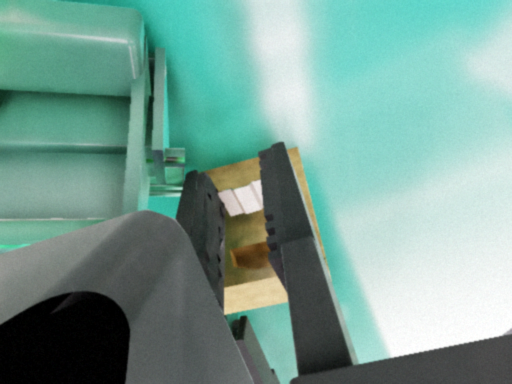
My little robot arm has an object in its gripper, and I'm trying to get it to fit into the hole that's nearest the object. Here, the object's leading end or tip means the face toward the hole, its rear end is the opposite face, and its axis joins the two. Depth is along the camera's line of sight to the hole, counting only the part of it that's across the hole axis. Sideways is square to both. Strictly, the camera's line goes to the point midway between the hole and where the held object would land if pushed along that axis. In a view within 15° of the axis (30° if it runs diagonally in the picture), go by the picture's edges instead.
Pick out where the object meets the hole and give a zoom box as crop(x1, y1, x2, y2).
crop(200, 150, 340, 290)
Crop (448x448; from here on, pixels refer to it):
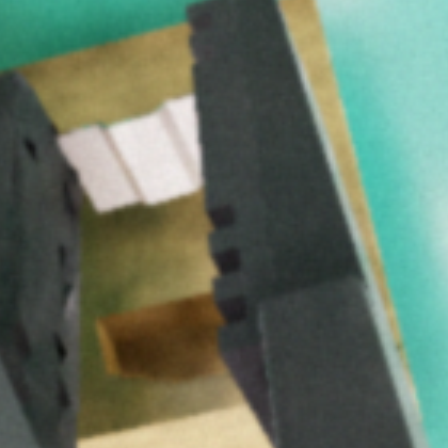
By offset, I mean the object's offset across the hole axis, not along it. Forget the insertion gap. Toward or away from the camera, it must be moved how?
Toward the camera
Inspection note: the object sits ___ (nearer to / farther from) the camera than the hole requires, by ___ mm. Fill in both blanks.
Farther from, 8.6 mm
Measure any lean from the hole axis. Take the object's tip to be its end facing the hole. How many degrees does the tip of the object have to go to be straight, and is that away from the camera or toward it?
14°, away from the camera
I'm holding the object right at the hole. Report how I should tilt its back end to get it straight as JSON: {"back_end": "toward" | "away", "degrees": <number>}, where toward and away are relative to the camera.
{"back_end": "toward", "degrees": 14}
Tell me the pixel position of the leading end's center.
[179, 184]
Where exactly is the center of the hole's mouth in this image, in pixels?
[210, 332]
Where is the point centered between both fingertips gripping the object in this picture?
[140, 94]
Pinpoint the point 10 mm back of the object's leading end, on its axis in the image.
[140, 108]
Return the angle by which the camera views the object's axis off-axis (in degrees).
49
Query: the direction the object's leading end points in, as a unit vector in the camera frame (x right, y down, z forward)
[0.34, 0.70, 0.63]
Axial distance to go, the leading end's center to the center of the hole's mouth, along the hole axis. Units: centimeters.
1.25 cm
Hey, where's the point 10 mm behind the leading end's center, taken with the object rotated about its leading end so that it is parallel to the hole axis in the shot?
[150, 124]
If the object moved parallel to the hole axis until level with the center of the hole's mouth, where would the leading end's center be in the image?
[209, 248]
